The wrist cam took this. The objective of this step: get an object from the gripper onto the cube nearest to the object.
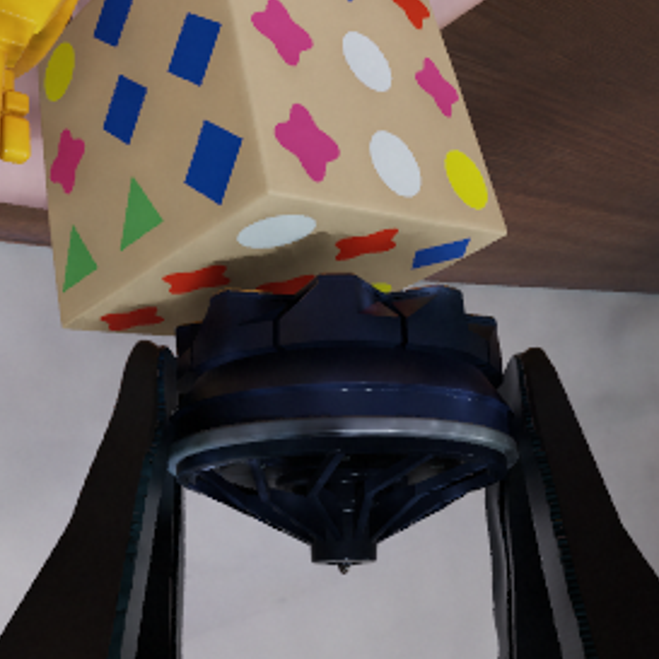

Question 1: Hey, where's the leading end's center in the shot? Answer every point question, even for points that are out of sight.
(335, 327)
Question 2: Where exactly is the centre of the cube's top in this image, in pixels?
(287, 289)
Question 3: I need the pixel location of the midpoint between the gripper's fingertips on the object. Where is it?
(342, 361)
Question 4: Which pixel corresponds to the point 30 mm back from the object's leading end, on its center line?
(340, 518)
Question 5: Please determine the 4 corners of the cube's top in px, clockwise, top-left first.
(60, 334), (271, 197), (512, 239), (297, 345)
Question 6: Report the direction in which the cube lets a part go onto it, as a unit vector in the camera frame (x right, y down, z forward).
[-0.22, -0.87, 0.43]
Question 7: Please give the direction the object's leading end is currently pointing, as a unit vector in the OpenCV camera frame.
[-0.02, -0.85, 0.52]
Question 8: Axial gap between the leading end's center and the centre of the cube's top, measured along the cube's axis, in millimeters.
10.0 mm
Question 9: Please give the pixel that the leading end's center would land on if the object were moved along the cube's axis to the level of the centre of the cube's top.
(321, 268)
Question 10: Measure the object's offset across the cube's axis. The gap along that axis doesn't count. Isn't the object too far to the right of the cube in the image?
Yes
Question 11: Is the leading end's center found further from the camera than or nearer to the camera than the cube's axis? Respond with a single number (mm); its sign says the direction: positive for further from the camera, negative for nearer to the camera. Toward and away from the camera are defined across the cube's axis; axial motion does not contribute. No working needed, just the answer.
-7.1
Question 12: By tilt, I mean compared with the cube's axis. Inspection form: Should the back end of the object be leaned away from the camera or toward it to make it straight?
The back end should be leaned 6° away from the camera.
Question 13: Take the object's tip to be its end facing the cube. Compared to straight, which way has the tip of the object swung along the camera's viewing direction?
Away from the camera
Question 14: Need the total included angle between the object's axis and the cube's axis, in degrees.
13°
